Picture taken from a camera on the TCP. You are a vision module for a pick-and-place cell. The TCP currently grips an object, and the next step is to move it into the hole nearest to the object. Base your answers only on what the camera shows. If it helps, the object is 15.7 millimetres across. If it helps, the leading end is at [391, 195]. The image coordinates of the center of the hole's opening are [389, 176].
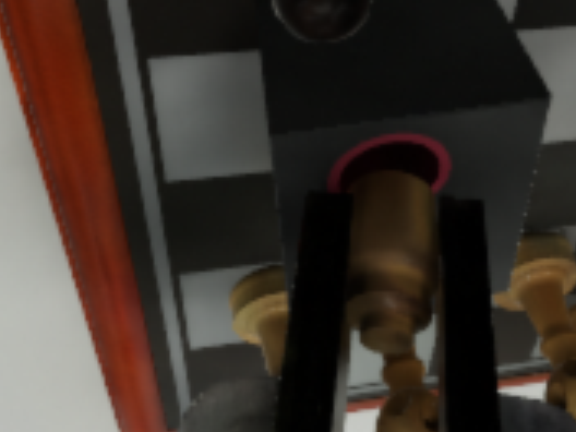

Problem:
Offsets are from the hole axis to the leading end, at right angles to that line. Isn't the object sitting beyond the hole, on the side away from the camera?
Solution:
Yes

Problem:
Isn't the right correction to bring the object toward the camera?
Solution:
Yes

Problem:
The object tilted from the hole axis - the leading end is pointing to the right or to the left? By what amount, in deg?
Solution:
14° right

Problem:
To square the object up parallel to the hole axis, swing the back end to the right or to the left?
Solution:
Right
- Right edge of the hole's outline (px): [439, 163]
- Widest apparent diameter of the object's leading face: 88 px
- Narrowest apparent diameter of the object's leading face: 54 px
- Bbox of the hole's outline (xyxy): [338, 141, 439, 209]
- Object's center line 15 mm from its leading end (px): [388, 283]
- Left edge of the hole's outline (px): [339, 190]
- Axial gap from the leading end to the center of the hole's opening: 2 mm
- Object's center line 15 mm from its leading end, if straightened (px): [414, 281]
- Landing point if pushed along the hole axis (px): [388, 185]
